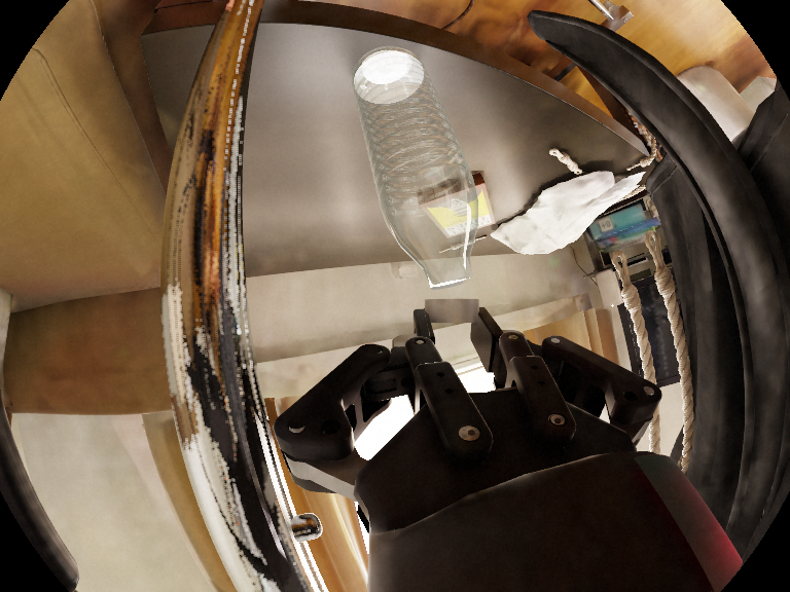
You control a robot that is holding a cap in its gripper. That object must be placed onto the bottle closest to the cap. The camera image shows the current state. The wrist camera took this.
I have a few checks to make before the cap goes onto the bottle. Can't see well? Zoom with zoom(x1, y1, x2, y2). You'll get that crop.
zoom(400, 240, 510, 350)
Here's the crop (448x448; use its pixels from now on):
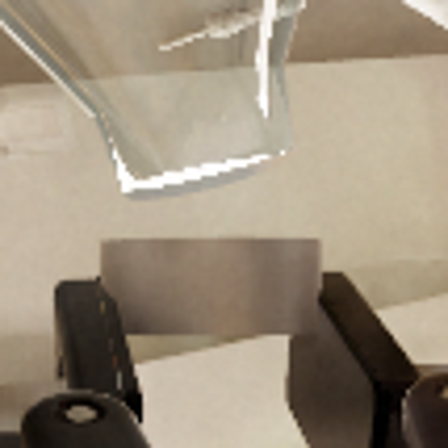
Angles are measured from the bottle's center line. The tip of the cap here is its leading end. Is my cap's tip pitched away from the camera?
No.
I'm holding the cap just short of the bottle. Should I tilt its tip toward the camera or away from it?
Away from the camera.
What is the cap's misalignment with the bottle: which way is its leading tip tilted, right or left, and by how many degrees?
Right, 14 degrees
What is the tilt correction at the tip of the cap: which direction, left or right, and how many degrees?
Left, 14°
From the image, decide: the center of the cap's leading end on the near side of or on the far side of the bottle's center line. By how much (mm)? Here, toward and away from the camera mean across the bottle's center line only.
Hard to tell from this view: probably between 9 mm to the near side and 5 mm to the far side. I'd look again from closer, or from another side.
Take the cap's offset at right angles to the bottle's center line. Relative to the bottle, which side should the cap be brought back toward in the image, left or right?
Right
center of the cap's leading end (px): [210, 240]
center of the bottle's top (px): [210, 173]
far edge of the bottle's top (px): [213, 188]
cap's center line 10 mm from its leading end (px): [210, 316]
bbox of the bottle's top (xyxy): [123, 144, 296, 200]
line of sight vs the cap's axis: 88°
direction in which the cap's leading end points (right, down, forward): [0.00, -1.00, 0.04]
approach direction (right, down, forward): [-0.22, -0.96, 0.18]
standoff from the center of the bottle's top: 10 mm
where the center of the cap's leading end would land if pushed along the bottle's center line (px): [191, 169]
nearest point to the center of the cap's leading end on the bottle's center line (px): [228, 242]
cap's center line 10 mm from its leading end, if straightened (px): [228, 313]
